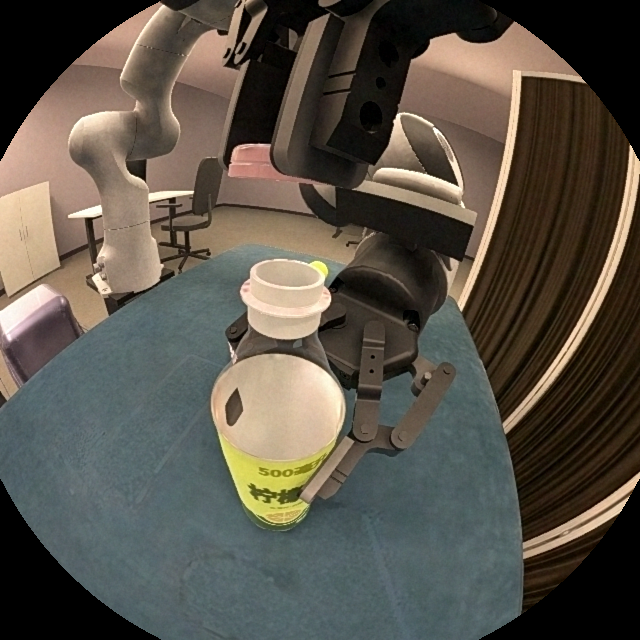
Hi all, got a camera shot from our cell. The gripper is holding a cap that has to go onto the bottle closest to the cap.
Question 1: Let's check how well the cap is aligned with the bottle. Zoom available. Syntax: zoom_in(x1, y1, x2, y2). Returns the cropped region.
zoom_in(180, 140, 380, 340)
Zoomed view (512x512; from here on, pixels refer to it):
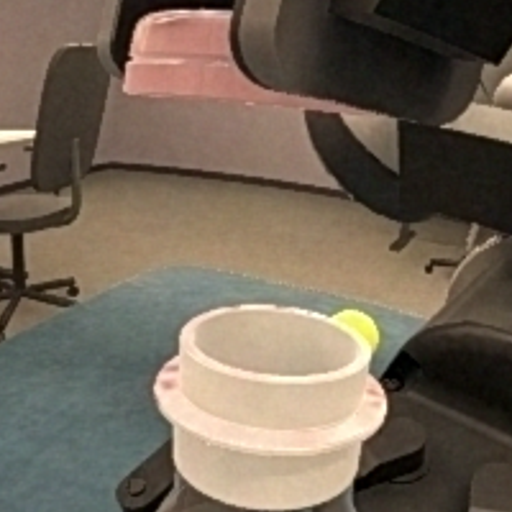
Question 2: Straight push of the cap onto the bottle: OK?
No. Move the cap 4.9 mm to the right and 6.1 mm away from the viewer. Then push it straight on.
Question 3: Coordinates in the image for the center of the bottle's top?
[276, 337]
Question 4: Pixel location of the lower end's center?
[259, 99]
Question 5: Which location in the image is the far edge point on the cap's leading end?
[263, 97]
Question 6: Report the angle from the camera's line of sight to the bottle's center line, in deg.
68
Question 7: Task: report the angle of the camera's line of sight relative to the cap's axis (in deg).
88
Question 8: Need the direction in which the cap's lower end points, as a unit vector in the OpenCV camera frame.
[-0.16, 0.82, 0.54]
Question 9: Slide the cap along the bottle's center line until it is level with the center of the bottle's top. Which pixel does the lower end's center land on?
[235, 353]
